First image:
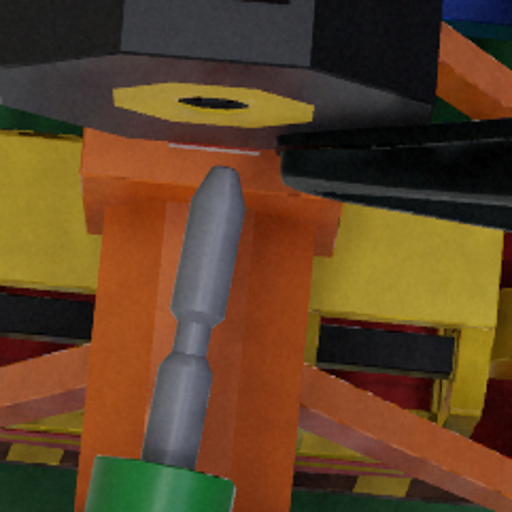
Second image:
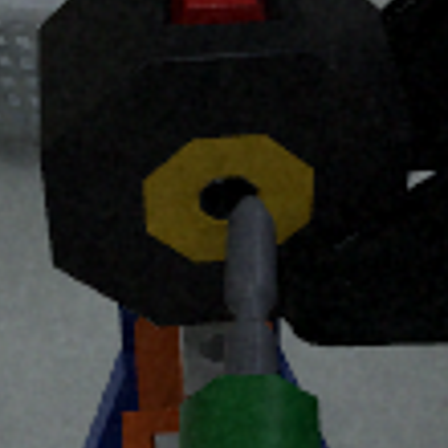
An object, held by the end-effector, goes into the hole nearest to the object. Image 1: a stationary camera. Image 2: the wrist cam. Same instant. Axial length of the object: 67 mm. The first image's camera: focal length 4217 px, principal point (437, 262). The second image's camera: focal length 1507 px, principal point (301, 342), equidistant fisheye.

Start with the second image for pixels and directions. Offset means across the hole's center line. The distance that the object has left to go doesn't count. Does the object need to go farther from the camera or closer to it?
Farther from the camera, by 7 mm.
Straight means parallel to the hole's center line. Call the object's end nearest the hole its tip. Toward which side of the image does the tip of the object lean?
Right
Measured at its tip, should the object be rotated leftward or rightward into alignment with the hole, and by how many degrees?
Leftward, 7°
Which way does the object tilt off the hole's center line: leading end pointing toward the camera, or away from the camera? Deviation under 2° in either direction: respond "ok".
ok
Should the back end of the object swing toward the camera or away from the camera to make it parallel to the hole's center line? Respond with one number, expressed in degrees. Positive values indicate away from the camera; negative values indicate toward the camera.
0
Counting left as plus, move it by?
3 mm
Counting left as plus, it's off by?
-3 mm
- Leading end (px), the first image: (225, 167)
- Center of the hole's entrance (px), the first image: (213, 104)
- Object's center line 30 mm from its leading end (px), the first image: (172, 440)
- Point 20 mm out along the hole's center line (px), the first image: (200, 284)
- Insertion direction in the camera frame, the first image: [0.07, -0.99, 0.16]
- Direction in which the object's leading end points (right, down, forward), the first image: [0.18, -0.97, 0.14]
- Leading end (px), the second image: (250, 202)
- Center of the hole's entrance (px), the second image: (229, 200)
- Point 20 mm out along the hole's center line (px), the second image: (246, 311)
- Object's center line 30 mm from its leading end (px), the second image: (250, 392)
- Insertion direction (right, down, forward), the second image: [-0.14, -0.74, 0.65]
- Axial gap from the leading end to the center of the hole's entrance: 8 mm
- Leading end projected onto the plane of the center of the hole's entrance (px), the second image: (243, 159)
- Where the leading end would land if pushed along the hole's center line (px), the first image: (230, 93)
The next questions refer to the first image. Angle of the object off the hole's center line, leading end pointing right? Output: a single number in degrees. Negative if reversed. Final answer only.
7
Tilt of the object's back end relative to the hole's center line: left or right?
Left
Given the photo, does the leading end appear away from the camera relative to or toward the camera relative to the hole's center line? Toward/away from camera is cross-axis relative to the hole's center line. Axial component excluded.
Toward
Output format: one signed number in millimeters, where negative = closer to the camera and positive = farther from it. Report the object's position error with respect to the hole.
-7
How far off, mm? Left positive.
-2 mm
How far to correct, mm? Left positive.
2 mm
